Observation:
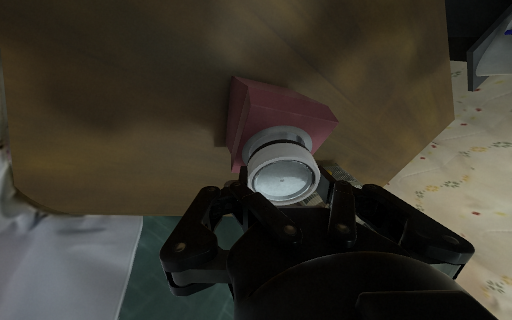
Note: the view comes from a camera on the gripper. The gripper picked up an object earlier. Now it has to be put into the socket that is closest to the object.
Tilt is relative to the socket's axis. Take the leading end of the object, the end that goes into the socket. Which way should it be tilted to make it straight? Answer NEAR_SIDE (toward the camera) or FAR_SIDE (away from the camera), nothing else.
NEAR_SIDE

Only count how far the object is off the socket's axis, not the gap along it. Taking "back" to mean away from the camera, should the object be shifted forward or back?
back

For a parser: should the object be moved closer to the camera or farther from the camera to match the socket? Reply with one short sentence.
It should be moved farther from the camera.
